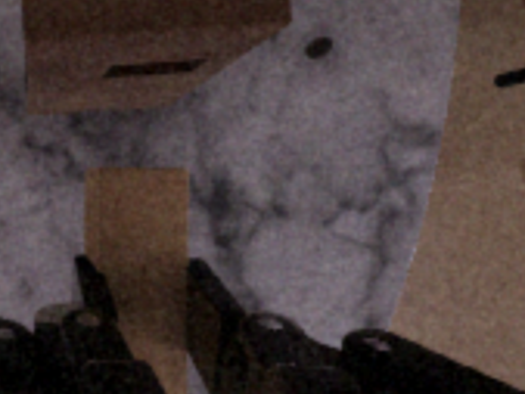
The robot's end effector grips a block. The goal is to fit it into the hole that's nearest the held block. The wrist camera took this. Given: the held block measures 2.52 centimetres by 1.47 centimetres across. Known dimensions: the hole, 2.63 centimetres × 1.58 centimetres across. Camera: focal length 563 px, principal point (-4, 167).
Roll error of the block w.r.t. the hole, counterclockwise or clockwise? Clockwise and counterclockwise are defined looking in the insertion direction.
clockwise

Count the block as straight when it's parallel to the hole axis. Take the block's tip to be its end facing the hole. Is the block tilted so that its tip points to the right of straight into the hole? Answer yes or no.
yes

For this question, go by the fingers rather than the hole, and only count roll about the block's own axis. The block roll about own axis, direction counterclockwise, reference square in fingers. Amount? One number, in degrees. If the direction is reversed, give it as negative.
-10

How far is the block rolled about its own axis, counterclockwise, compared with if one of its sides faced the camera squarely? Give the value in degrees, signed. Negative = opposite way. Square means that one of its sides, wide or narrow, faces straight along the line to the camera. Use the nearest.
-21

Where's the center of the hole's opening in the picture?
(152, 69)

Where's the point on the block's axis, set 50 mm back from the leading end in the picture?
(133, 346)

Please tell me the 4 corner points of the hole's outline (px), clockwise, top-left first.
(109, 65), (208, 59), (191, 72), (102, 78)

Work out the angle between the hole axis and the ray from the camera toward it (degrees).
78°

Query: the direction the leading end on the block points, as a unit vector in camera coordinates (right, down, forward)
[0.02, -1.00, 0.04]

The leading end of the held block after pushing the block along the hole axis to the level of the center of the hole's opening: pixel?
(128, 71)
